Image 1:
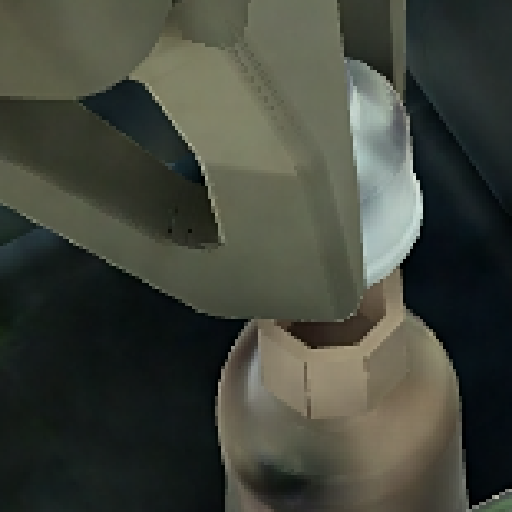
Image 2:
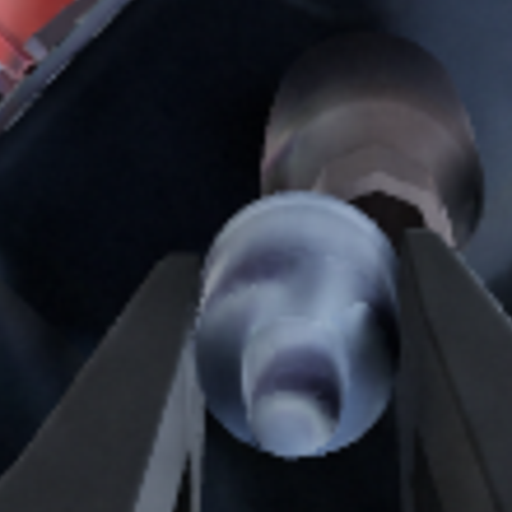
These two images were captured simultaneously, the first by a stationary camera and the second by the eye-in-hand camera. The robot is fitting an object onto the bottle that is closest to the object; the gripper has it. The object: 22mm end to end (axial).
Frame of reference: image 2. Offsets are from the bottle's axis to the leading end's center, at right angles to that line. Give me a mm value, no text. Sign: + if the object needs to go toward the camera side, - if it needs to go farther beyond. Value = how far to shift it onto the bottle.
3
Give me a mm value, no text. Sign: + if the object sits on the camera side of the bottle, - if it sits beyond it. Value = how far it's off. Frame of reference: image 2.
-3
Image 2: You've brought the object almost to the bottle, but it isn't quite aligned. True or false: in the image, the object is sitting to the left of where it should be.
True
